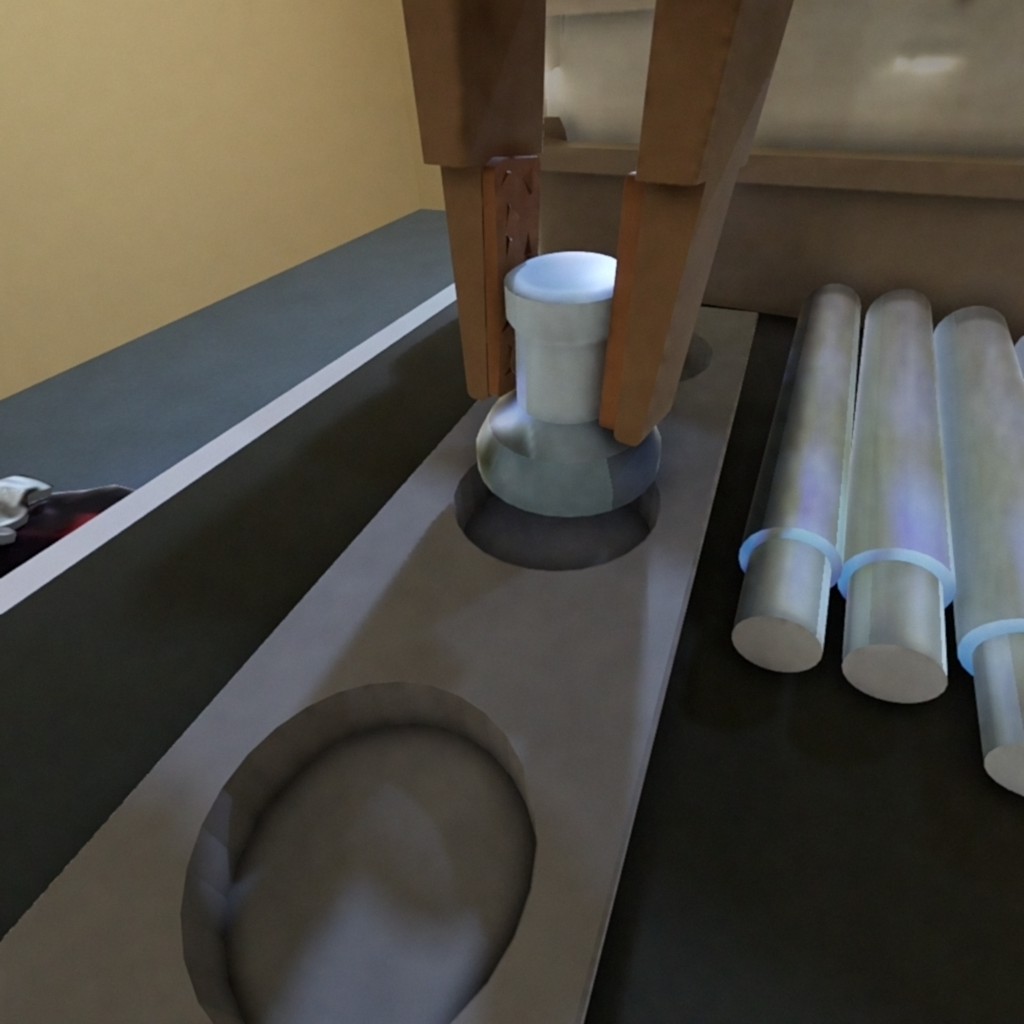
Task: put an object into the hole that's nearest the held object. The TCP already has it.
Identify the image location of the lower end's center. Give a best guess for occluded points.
(567, 455)
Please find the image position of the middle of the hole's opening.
(555, 495)
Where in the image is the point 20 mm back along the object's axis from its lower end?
(568, 358)
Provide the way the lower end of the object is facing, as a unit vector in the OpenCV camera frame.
[0.06, 0.73, 0.68]
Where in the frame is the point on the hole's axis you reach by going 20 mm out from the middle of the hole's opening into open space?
(555, 394)
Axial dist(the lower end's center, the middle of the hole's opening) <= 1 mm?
yes
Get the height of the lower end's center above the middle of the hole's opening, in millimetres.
0.9
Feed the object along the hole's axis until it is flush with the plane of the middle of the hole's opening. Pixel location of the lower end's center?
(567, 459)
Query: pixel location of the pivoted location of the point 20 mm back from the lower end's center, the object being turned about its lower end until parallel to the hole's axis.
(568, 356)
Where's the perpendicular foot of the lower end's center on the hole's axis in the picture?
(555, 491)
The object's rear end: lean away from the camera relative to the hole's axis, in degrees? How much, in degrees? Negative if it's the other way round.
-1
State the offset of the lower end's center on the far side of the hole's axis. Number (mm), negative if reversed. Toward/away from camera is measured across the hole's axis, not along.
+10.4
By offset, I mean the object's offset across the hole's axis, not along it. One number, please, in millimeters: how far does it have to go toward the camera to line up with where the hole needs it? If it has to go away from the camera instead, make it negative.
+10.4 mm
